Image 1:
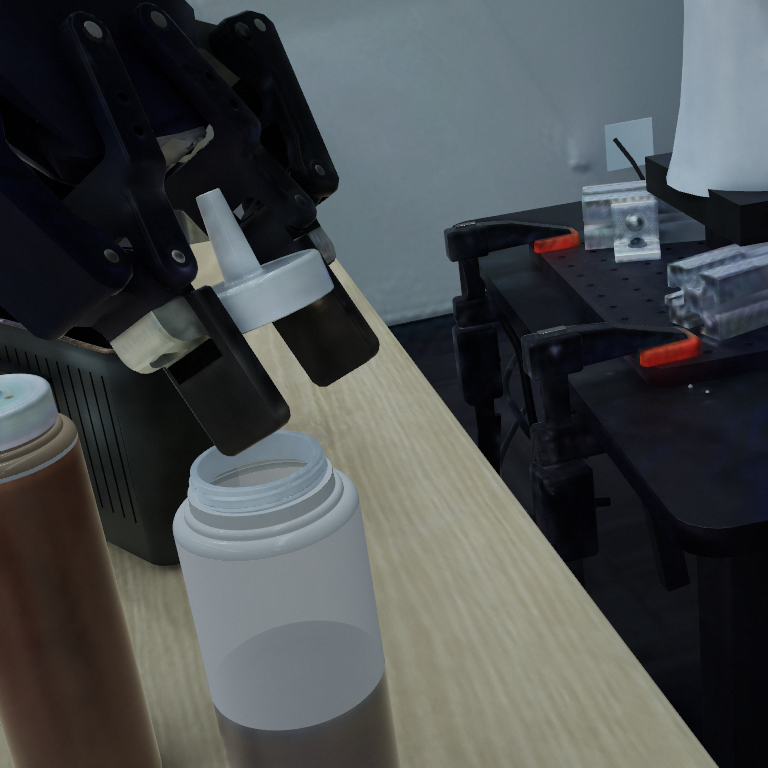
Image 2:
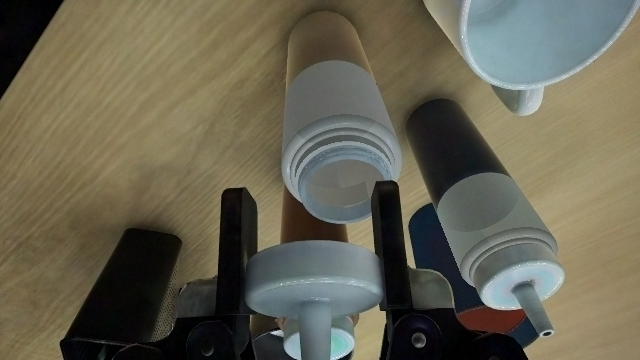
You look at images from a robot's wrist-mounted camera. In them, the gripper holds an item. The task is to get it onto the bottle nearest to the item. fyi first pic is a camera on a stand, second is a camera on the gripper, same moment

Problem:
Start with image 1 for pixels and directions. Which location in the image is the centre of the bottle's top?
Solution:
[255, 458]
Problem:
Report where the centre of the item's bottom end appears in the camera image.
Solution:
[261, 317]
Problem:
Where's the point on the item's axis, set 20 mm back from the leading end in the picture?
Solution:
[229, 243]
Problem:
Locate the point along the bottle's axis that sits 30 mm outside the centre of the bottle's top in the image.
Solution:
[234, 348]
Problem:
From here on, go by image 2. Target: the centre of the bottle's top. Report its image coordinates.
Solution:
[345, 192]
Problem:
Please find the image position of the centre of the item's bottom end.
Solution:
[313, 267]
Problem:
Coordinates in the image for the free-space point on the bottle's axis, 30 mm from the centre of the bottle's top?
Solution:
[355, 256]
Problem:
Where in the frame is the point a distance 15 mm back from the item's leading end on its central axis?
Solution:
[315, 319]
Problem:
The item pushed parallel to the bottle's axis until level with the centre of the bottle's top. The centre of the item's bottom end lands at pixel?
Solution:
[310, 194]
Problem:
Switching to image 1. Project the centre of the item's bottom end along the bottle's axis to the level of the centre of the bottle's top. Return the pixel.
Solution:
[283, 436]
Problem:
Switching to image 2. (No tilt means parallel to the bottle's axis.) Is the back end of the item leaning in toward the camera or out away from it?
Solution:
away
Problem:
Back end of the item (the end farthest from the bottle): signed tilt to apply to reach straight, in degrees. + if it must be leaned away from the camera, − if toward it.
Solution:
-17°
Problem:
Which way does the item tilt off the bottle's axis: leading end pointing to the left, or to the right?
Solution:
right
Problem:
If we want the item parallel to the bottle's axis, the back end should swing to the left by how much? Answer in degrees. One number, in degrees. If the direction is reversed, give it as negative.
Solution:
-2
